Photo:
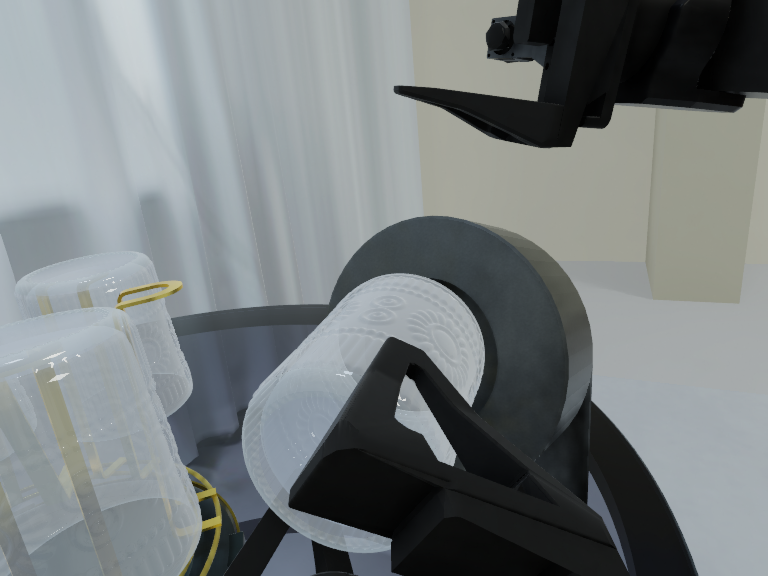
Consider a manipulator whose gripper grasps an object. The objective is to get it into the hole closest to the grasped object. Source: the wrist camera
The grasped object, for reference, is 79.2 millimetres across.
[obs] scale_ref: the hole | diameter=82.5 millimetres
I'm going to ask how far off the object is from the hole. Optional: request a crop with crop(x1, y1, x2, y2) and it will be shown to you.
crop(280, 130, 640, 490)
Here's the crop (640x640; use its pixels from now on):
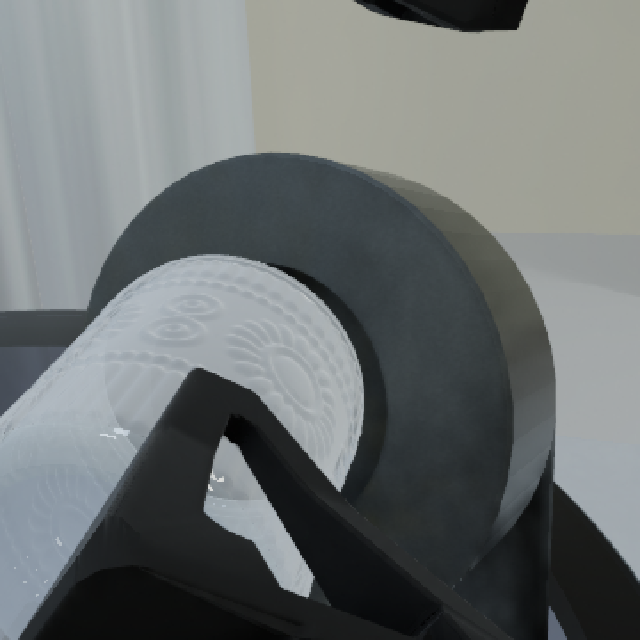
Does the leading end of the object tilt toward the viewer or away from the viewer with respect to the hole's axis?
away
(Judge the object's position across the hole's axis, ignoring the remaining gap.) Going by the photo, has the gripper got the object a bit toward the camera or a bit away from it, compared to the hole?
A bit toward the camera, 2.4 mm.
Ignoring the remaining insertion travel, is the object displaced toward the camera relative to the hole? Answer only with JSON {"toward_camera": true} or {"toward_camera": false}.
{"toward_camera": true}
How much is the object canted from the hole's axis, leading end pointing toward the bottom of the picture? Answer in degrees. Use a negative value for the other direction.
-21
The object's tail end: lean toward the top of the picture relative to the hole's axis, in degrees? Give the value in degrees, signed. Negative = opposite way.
-21
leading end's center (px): (224, 385)
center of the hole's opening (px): (257, 398)
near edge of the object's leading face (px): (352, 342)
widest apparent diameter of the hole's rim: 276 px
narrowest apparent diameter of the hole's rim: 231 px
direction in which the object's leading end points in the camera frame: [0.29, -0.30, 0.91]
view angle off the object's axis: 29°
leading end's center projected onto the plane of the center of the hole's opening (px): (259, 377)
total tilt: 24°
